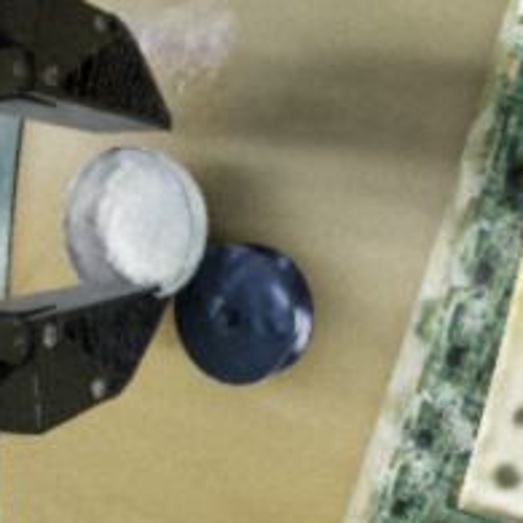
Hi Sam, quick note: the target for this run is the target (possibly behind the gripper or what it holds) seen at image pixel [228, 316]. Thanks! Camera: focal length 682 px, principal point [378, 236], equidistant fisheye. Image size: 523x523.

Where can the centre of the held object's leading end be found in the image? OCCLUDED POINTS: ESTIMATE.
[138, 226]

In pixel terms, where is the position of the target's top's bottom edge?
[240, 386]

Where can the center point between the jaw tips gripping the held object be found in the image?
[137, 226]

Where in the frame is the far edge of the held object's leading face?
[78, 237]

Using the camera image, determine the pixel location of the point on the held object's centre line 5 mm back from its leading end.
[129, 226]

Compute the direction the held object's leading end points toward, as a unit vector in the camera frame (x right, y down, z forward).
[0.20, -0.05, 0.98]

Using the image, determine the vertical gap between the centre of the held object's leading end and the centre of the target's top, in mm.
6 mm

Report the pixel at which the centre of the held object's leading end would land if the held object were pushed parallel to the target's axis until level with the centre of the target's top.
[150, 225]

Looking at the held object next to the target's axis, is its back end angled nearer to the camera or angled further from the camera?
nearer

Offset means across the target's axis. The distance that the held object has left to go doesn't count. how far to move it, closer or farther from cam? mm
closer, 24 mm

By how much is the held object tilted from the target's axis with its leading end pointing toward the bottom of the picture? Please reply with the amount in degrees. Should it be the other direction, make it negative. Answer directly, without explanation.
-1.7
